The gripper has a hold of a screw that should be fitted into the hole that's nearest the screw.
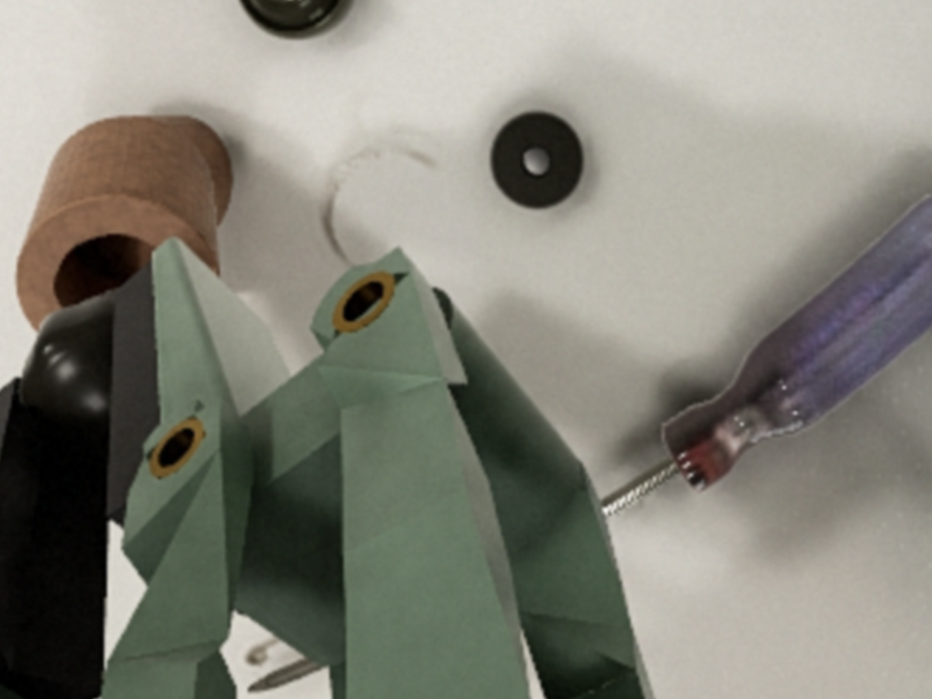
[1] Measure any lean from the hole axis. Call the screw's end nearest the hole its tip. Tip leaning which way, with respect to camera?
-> Away from the camera.
